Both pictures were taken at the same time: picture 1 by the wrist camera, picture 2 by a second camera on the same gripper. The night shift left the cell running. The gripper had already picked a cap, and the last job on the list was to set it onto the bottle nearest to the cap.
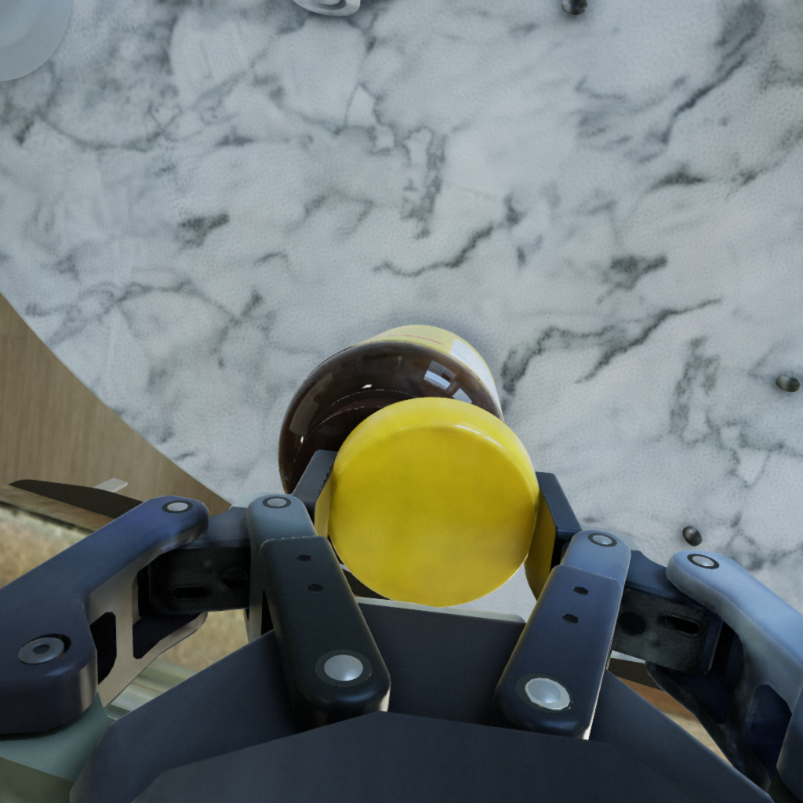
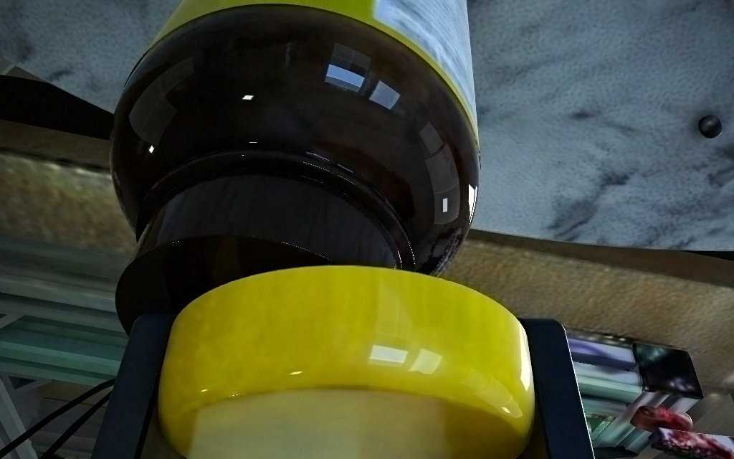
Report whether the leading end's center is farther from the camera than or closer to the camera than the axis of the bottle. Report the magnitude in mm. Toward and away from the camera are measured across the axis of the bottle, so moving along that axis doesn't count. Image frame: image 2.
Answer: 6.2 mm closer
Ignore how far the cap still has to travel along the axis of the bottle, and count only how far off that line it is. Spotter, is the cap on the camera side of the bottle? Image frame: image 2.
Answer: Yes
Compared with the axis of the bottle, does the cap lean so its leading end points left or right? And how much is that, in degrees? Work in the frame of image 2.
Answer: 6° left
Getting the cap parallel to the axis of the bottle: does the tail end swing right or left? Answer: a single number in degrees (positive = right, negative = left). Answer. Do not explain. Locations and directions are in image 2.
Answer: -6
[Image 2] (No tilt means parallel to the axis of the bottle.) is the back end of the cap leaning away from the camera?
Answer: yes
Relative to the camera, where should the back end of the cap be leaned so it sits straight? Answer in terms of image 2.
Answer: Toward the camera
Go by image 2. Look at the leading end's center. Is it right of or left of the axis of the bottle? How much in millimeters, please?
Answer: 16.0 mm right
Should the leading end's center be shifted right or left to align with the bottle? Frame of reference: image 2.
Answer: Left
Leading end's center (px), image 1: (432, 494)
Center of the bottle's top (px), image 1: (373, 491)
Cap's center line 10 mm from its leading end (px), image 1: (431, 512)
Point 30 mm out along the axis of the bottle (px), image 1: (354, 530)
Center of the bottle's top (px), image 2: (257, 335)
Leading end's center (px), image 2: (349, 357)
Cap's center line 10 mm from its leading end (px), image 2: (347, 418)
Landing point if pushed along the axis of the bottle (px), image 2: (353, 331)
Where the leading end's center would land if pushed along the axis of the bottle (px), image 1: (433, 488)
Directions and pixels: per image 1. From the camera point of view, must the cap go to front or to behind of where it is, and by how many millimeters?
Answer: To behind, 7.0 mm
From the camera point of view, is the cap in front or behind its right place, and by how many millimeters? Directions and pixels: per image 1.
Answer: In front, 7.0 mm
